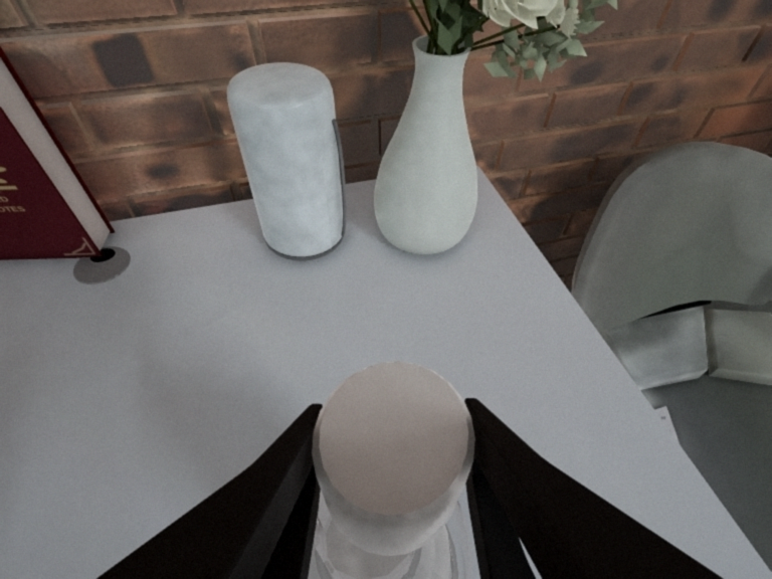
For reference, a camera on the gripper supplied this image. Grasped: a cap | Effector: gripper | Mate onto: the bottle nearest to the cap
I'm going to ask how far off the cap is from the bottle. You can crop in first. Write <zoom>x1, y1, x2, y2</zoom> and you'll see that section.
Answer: <zoom>310, 339, 550, 579</zoom>
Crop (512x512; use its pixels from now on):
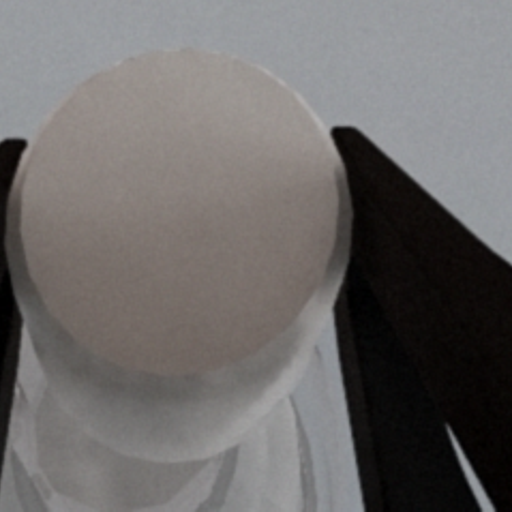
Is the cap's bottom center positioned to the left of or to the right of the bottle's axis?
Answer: Right
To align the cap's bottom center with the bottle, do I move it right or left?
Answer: Left
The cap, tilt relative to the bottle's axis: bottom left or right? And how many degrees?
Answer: Right, 1°
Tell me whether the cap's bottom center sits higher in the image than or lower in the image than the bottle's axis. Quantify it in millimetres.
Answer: Higher, 6.6 mm
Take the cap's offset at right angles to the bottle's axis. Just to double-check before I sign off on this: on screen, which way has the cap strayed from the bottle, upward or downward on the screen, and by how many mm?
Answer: Upward, 6.6 mm
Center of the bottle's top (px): [123, 388]
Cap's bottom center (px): [176, 289]
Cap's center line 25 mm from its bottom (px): [178, 213]
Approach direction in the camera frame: [-0.02, 0.65, 0.76]
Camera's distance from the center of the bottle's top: 14.5 cm
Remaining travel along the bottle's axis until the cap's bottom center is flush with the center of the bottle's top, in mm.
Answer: Hard to tell when looking along the axis: probably 20 to 36 mm. A look from the side would help.
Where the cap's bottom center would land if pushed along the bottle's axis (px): [171, 338]
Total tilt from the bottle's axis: 1°
